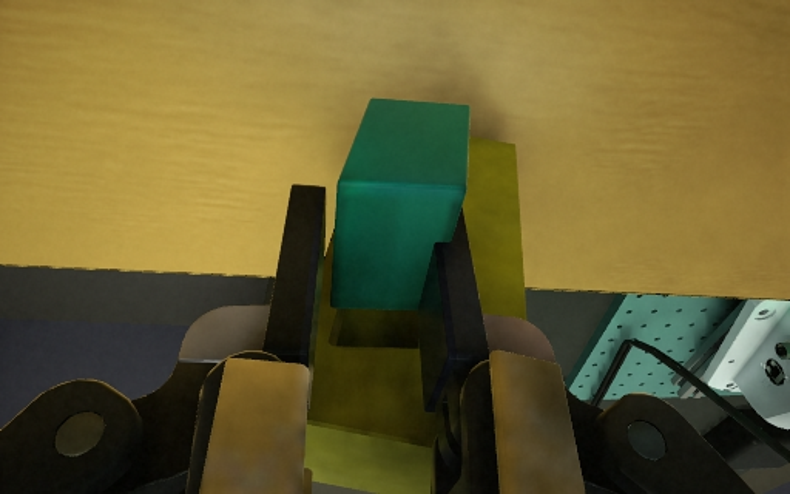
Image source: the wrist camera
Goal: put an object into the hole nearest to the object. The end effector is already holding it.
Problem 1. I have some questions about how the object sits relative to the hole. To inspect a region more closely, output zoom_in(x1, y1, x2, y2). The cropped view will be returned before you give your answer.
zoom_in(200, 90, 530, 420)
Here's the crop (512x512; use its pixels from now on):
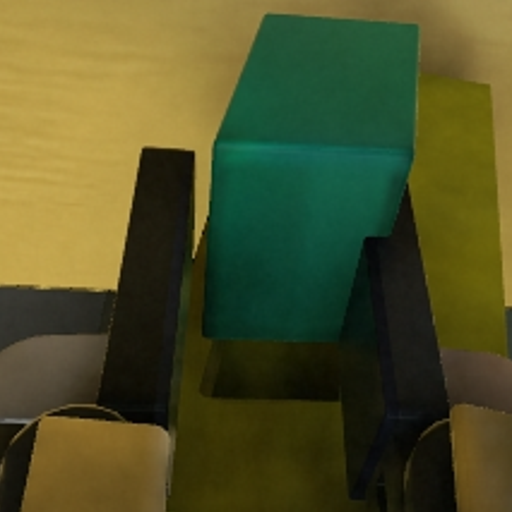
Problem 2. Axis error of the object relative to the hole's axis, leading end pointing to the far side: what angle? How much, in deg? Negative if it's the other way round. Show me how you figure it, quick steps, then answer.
If it were straight, the object would be seen about 42° from end-on
It's seen about 45° from end-on
Its back end leans 45 - 42 = 3° to the far side, so its leading end points to the near side
Answer: -3
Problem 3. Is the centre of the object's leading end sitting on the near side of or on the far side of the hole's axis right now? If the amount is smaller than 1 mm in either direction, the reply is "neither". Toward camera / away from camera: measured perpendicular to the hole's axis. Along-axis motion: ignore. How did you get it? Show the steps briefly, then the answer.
Leading end at [295, 266], hole at [288, 318]
Gap along the axis ≈ 16.6 mm
Pushed straight in, it lands at [285, 330]
Its miss has a component of 12.3 px to the near side
Scale that way ≈ 4.67 px/mm
Offset = 12.3 / 4.67 = 2.6 mm
Answer: near side
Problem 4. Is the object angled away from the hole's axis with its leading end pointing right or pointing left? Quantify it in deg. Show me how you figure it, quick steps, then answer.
Leading end at [295, 266]
30 mm back along its center line: [319, 98]
If it were straight, that would be at [321, 105]
The difference has a component of 3.3 px left
At about 8.06 px/mm, that's 3.3 / 8.06 = 0.4 mm
Its back end leans asin(0.4 / 30) = 1° that way, so its leading end points right
Answer: 1° right
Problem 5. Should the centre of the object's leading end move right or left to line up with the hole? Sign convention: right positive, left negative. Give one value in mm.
0.2
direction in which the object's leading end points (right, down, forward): [-0.10, 0.72, 0.69]
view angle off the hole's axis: 38°
